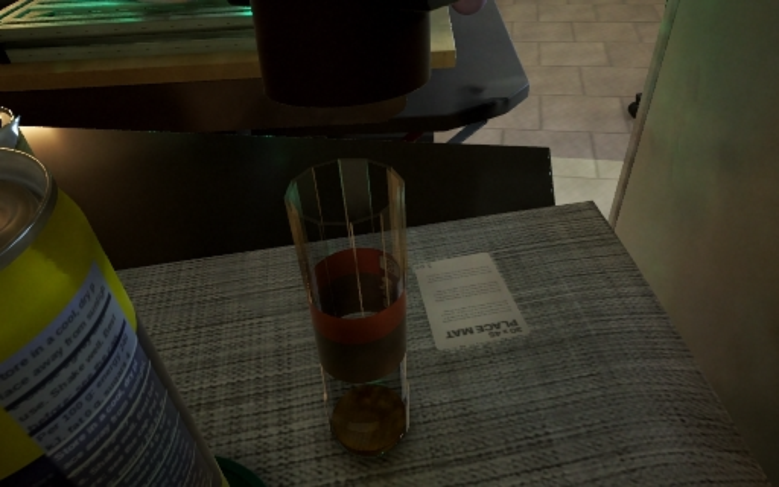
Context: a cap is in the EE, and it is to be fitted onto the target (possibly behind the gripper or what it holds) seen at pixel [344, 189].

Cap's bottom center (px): [347, 81]
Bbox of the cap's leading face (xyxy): [264, 60, 431, 108]
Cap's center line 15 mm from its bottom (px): [340, 11]
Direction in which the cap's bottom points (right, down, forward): [0.07, 0.84, 0.53]
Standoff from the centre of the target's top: 32 mm
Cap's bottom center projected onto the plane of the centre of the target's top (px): [360, 195]
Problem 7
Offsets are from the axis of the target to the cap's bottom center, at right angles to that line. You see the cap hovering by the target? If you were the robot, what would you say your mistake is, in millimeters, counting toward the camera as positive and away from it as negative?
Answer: +4 mm
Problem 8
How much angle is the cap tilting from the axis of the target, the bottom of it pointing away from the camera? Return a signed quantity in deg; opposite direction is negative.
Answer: -8
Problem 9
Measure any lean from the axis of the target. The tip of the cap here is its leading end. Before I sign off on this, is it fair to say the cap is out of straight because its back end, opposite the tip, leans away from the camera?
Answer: Yes
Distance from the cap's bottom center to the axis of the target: 6 mm
